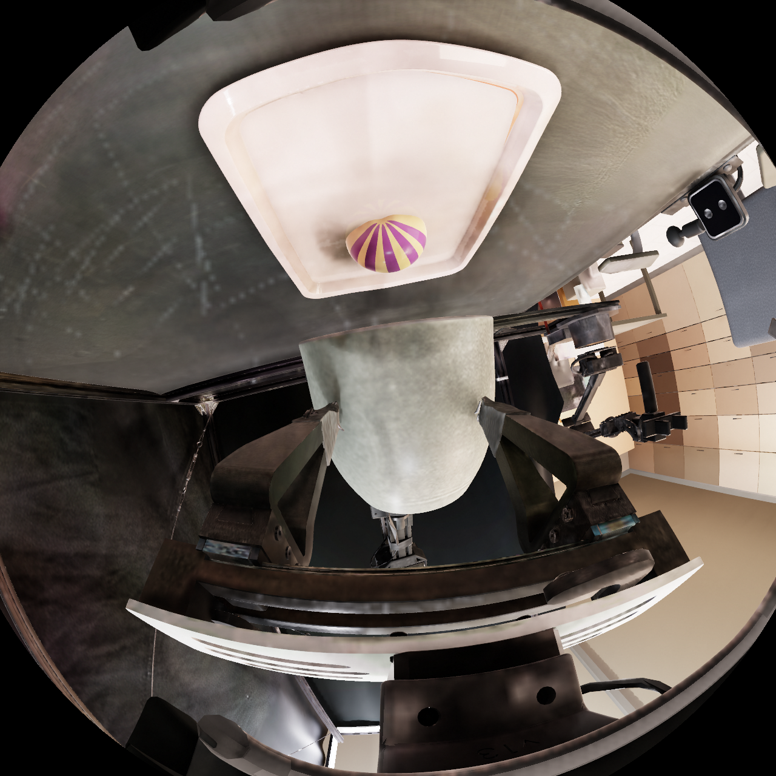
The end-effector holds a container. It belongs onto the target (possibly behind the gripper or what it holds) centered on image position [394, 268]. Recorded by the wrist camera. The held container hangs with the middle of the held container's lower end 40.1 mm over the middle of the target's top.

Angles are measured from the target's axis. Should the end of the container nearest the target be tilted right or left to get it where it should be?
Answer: left
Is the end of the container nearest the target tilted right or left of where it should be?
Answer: right
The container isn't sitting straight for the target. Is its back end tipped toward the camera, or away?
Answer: Away
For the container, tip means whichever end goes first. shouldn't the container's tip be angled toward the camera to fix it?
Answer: no
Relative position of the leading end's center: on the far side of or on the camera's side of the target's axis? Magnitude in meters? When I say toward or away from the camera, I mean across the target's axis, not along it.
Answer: 0.0024 m to the far side
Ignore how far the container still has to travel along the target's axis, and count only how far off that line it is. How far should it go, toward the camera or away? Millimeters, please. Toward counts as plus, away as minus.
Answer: +2.4 mm
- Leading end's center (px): (396, 327)
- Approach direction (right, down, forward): [-0.21, -0.98, 0.07]
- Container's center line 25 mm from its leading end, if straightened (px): (404, 364)
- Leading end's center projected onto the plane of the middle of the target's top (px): (383, 272)
